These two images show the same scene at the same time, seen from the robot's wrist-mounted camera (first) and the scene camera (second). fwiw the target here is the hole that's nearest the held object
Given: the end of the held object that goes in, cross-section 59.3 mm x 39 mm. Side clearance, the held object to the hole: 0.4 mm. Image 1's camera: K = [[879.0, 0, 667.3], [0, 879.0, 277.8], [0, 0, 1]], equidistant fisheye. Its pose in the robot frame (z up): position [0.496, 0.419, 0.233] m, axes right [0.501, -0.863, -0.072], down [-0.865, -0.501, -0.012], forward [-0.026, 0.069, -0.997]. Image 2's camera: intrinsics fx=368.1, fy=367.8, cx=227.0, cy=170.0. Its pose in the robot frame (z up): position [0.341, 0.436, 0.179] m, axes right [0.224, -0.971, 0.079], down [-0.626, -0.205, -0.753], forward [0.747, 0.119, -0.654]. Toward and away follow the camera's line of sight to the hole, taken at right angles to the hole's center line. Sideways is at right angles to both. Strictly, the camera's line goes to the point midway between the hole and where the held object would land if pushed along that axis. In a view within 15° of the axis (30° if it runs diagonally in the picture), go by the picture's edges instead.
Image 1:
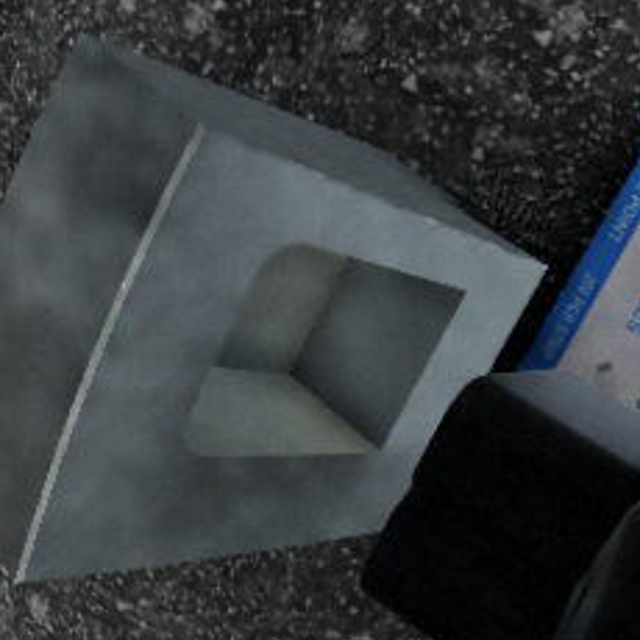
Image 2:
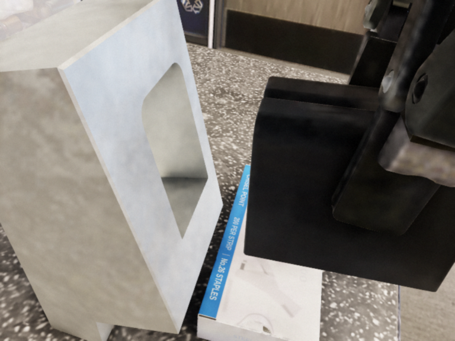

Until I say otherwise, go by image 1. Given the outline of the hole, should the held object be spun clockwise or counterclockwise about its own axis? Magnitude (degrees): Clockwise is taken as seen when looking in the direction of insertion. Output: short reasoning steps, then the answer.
Across its leading end, its midline runs from x=415, y=555 to x=520, y=367
Matched to the hole, that would run from x=416, y=555 to x=519, y=367
So it's rolled about 2° clockwise
So: counterclockwise, 2 deg
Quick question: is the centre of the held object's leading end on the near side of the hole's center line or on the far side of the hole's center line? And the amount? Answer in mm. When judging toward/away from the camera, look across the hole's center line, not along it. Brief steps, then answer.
Image 1: leading end at x=465, y=464, hole at x=335, y=363
Image 2: leading end at x=255, y=164, hole at x=180, y=150
Let g be the gap along the axis, d the offset away from image 1's camera, and s the offset downward in image 1
s ≈ -0.3 mm
In image 1 it looks 27.8 mm out along the axis: 0.84 g + 0.55 d = 27.8
In image 2 it looks 5.4 mm across the axis (down is positive): 0.96 d + 0.27 s = 5.4
Solving: g = 29.4 mm, d = 5.7 mm
So: far side, 5.7 mm
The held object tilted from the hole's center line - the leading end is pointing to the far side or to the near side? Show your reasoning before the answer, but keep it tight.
If it were straight, the held object would be seen about 67° from end-on
It's seen about 77° from end-on
Its tail end leans 77 - 67 = 10° to the far side, so its leading end points to the near side
So: near side
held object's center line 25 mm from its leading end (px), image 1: x=590, y=544
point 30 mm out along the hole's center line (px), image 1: x=456, y=460
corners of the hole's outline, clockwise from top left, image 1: x=274, y=234, x=468, y=290, x=380, y=452, x=170, y=457
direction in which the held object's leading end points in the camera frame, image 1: [-0.86, -0.50, 0.14]
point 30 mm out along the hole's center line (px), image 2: x=255, y=149
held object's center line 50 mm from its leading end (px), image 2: x=394, y=185
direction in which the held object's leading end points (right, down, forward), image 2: [-0.98, -0.15, 0.16]
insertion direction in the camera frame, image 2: [-0.96, -0.01, 0.28]
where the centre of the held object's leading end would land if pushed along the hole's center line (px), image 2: x=182, y=163
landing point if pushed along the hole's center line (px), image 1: x=349, y=373
